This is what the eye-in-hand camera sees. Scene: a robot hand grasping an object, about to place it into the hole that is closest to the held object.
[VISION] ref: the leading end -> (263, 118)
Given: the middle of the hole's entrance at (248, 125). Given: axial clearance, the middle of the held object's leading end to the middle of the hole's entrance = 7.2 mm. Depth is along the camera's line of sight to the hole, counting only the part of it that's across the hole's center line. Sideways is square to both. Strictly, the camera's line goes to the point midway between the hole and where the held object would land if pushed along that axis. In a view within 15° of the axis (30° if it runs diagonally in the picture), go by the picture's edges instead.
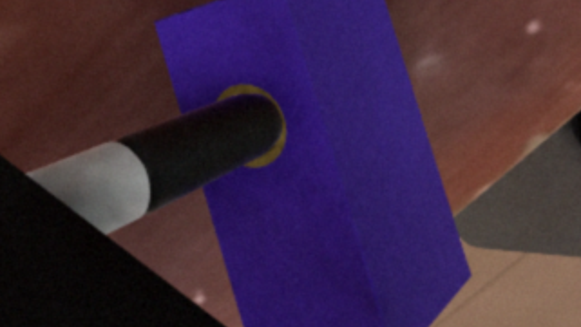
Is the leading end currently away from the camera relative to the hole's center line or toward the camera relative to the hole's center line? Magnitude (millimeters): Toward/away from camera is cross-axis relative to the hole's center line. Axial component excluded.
toward, 8 mm
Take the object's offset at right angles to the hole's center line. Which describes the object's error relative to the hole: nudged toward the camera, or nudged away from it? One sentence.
It's nudged toward the camera.
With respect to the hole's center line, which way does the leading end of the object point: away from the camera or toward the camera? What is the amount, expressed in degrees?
toward, 9°
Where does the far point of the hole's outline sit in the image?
(222, 137)
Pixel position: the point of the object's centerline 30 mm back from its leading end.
(115, 183)
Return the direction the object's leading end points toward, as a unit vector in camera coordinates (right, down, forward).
[0.69, -0.17, 0.70]
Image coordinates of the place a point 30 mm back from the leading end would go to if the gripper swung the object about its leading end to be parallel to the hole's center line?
(140, 172)
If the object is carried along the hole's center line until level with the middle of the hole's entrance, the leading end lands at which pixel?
(287, 108)
